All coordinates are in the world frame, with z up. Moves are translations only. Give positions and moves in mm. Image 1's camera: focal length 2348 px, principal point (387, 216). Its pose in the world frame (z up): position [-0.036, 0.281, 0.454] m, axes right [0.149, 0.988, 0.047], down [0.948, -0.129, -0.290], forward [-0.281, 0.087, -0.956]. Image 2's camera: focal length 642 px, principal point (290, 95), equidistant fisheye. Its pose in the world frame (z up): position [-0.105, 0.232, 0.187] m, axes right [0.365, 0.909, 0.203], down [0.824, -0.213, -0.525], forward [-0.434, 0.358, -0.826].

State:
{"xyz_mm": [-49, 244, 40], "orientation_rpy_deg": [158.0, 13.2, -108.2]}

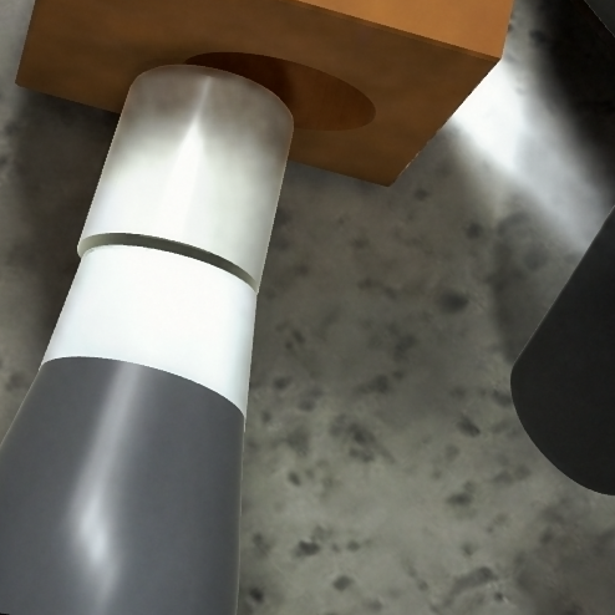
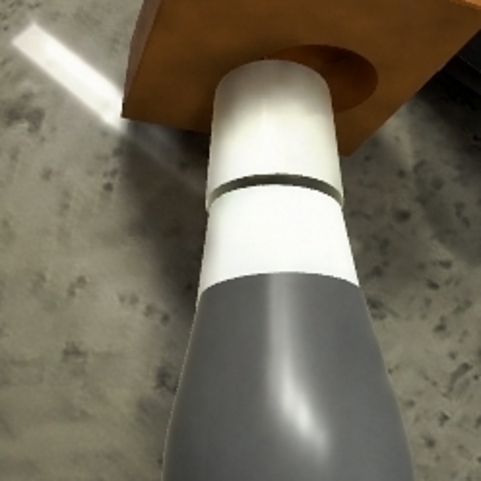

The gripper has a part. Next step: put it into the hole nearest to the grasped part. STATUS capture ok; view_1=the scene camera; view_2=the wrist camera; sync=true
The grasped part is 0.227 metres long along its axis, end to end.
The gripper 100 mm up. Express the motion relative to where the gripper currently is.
[0, 0, 100]
